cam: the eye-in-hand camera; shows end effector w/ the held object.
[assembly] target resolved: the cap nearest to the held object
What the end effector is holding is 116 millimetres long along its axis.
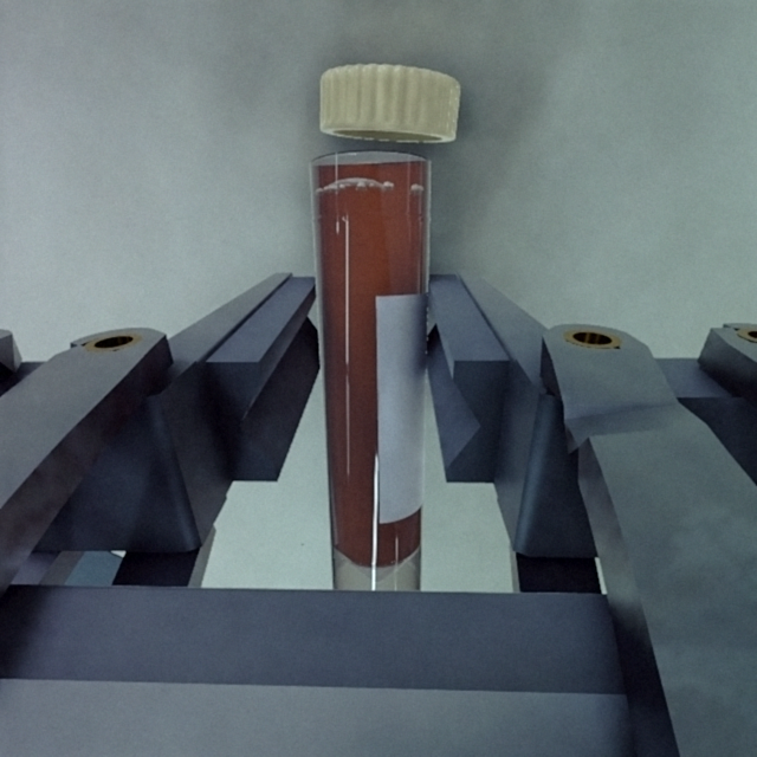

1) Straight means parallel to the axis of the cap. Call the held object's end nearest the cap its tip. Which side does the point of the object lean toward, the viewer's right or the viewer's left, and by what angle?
The viewer's left, 4°

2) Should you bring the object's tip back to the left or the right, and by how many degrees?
The right, 4°

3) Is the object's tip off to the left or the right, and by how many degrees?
The left, 4°

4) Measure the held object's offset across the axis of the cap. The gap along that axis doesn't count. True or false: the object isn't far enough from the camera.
True

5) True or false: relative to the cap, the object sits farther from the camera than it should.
False

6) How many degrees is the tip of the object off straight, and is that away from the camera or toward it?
10°, away from the camera

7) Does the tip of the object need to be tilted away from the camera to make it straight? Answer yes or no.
no

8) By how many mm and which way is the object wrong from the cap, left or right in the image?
3.8 mm left
